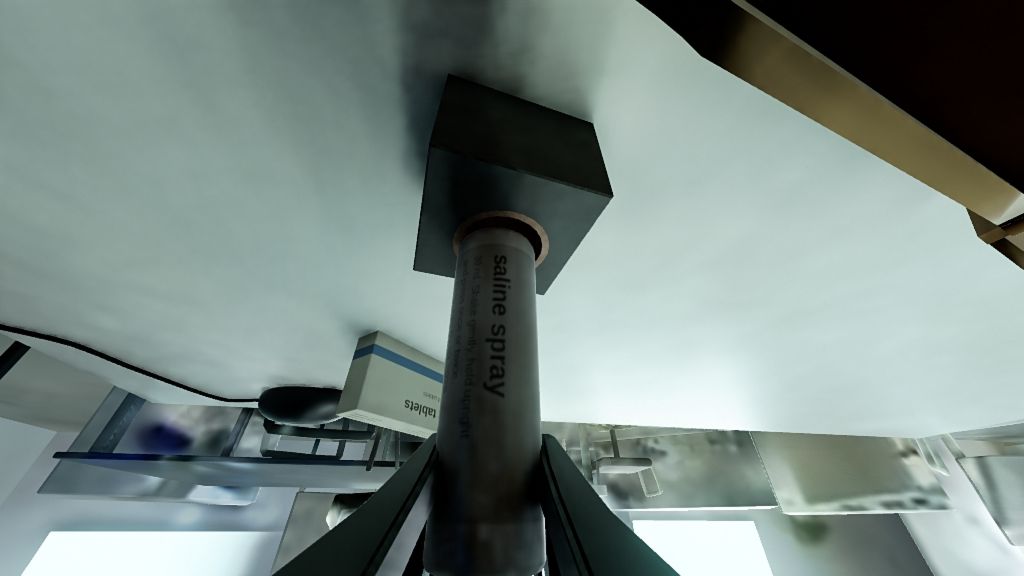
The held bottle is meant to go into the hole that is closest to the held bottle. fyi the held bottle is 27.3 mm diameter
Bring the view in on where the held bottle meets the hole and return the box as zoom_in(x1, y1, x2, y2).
zoom_in(310, 166, 720, 576)
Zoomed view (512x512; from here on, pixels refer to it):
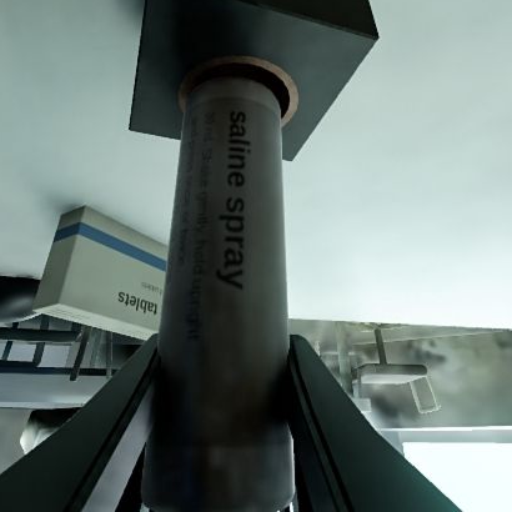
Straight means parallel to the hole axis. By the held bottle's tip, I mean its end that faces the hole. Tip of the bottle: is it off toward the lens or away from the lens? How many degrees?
Toward the lens, 5°
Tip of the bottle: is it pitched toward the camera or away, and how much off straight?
Toward, 5°
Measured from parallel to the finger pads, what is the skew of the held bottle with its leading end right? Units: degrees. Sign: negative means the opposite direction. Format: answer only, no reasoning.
0
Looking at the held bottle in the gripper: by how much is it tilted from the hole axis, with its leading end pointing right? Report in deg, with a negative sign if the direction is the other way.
0
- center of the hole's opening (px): (238, 102)
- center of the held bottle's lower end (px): (232, 105)
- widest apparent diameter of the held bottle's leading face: 92 px
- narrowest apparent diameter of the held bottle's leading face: 57 px
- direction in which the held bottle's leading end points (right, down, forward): [0.01, -0.85, 0.52]
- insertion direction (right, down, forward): [0.00, -0.81, 0.59]
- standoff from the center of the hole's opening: 1 mm
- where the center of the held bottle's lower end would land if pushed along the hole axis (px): (233, 102)
